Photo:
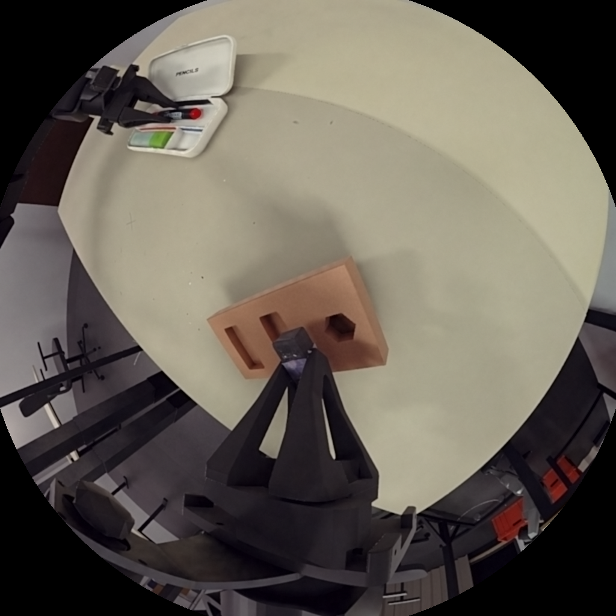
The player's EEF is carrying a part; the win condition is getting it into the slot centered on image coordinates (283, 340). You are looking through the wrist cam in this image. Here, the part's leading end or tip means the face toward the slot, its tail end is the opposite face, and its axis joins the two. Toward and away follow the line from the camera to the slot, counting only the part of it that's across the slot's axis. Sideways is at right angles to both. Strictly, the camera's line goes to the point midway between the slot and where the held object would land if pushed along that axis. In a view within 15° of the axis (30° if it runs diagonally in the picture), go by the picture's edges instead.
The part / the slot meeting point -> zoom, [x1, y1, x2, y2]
[250, 270, 440, 460]
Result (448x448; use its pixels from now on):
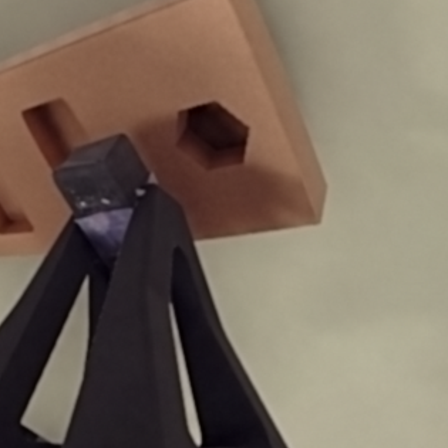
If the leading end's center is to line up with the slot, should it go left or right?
left
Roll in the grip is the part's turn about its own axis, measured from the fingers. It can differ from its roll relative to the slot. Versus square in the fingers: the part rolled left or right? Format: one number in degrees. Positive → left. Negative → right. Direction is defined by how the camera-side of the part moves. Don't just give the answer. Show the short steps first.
Across its leading end, its midline runs from (101, 136) to (172, 260)
Square in the fingers, that would run from (100, 136) to (173, 260)
So it's rolled about 0°
Answer: 0
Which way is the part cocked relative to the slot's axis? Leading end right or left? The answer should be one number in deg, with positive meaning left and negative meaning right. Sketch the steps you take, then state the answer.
Leading end at (139, 203)
10 mm back along its center line: (126, 228)
If it were straight, that would be at (122, 228)
The difference has a component of 2.7 px right
At about 4.2 px/mm, that's 2.7 / 4.2 = 0.6 mm
Its tail end leans asin(0.6 / 10) = 3° that way, so its leading end points left
Answer: 3
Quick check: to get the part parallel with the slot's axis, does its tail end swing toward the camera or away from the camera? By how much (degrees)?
away, 4°
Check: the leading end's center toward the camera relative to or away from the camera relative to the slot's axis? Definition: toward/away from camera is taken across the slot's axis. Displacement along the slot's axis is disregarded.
toward
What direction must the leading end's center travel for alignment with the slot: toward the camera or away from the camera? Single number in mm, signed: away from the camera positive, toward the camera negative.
18.2
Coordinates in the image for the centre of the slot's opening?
(78, 166)
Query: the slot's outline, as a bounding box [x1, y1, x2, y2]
[22, 97, 135, 225]
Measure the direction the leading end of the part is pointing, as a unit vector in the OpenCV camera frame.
[0.30, -0.43, 0.85]
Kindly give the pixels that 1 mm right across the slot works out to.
3.4
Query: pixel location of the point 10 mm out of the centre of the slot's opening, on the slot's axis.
(61, 186)
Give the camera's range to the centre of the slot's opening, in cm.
15.6 cm
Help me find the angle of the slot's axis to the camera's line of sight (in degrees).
47°
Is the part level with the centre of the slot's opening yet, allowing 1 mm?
no
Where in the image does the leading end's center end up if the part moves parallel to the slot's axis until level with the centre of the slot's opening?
(160, 170)
